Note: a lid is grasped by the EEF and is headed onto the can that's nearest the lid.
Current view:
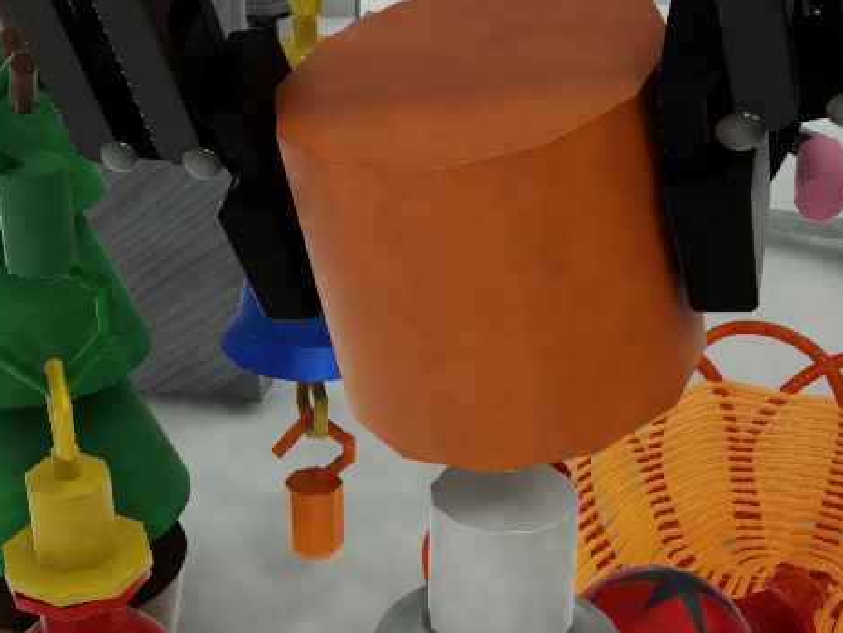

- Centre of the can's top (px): (503, 492)
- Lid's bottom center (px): (519, 357)
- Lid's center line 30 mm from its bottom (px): (479, 143)
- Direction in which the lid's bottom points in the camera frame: [0.28, 0.78, 0.56]
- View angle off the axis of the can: 58°
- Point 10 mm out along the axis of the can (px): (506, 423)
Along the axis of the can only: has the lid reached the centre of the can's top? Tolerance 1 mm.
No
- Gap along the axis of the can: 17.4 mm
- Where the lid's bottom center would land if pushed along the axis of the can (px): (514, 478)
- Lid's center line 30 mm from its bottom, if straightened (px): (529, 122)
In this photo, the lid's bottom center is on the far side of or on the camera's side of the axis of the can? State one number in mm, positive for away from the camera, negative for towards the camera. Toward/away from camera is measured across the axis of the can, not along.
+3.3
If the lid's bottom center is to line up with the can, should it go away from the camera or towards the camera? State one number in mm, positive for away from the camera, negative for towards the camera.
-3.3
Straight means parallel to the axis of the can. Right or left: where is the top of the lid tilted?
left
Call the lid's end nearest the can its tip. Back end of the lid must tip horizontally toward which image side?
Right
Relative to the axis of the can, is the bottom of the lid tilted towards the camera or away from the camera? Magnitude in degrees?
Away, 9°
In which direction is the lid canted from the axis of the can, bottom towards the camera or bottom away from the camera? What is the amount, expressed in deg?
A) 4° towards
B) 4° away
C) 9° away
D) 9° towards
C
